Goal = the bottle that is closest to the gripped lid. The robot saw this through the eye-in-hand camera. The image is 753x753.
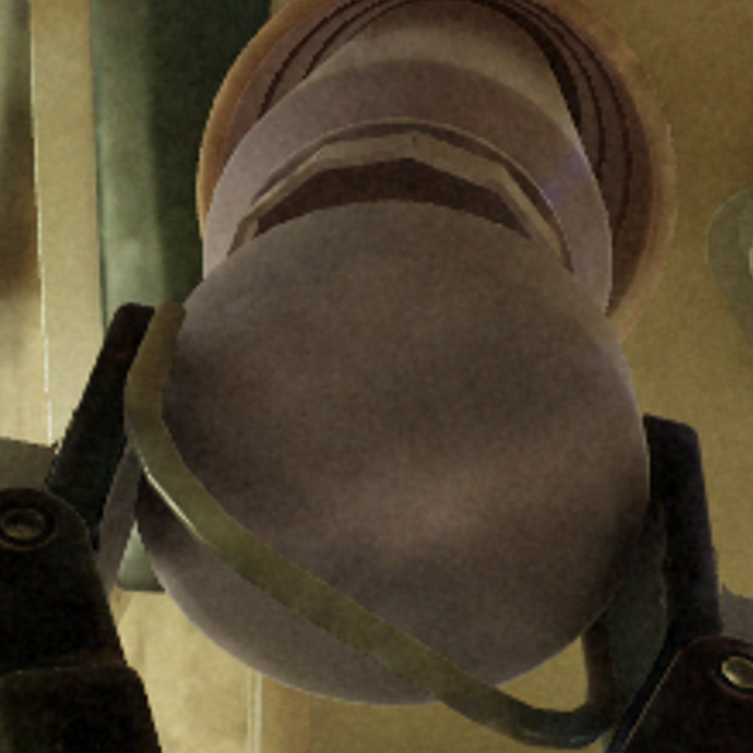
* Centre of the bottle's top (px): (389, 330)
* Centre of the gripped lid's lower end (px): (391, 427)
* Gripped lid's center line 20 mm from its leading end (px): (385, 512)
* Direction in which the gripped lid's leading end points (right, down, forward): [0.06, -0.45, 0.89]
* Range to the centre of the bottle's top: 22.6 cm
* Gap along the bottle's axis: 37 mm
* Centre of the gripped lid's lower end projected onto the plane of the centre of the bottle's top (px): (407, 348)
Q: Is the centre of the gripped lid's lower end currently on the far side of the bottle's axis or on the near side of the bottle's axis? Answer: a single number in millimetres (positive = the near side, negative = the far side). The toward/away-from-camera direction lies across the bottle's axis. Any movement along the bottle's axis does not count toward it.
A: -2
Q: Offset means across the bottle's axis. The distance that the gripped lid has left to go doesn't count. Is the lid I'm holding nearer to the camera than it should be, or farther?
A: It's farther than it should be.
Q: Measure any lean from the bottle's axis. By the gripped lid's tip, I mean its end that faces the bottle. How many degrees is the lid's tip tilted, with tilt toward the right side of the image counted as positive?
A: -3.5°
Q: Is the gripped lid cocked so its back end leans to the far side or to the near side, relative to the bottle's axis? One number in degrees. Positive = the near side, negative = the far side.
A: -9.2
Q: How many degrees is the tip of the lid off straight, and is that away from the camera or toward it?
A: 9.2°, toward the camera
